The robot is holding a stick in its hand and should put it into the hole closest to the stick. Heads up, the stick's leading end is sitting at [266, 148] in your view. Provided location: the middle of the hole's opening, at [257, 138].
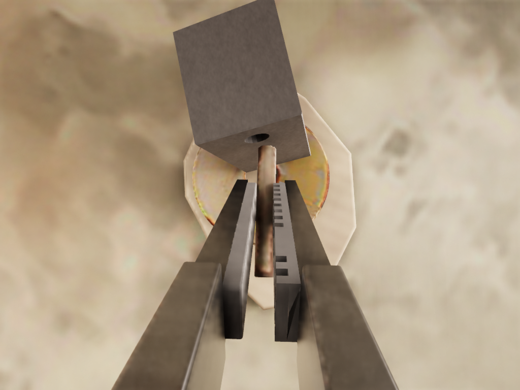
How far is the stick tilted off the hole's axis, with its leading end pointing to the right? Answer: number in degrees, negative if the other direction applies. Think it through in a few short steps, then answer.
Leading end at [266, 148]
30 mm back along its center line: [265, 234]
If it were straight, that would be at [286, 233]
The difference has a component of 20.3 px to the left
At about 3.02 px/mm, that's 20.3 / 3.02 = 6.7 mm
Its back end leans asin(6.7 / 30) = 13° that way, so its leading end points to the right
Answer: 13
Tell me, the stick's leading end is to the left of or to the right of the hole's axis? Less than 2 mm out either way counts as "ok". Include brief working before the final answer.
Leading end at [266, 148], hole at [257, 138]
Gap along the axis ≈ 3.4 mm
Pushed straight in, it lands at [264, 139]
Its miss has a component of 7.4 px to the right
Scale that way ≈ 2.89 px/mm
Offset = 7.4 / 2.89 = 2.6 mm
Answer: Right
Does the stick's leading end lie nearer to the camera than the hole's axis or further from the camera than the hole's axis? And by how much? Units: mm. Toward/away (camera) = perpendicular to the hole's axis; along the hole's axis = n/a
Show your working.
Leading end at [266, 148], hole at [257, 138]
Gap along the axis ≈ 3.4 mm
Pushed straight in, it lands at [264, 139]
Its miss has a component of 2.7 px further from the camera
Scale that way ≈ 0.87 px/mm
Offset = 2.7 / 0.87 = 3.1 mm
Answer: 3.1 mm further
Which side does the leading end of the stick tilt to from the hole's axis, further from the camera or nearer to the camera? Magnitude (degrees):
9° further
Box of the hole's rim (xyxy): [244, 133, 269, 143]
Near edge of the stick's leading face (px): [266, 144]
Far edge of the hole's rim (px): [258, 142]
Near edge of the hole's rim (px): [255, 134]
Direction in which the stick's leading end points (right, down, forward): [0.02, -0.97, 0.25]
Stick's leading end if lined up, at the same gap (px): [259, 147]
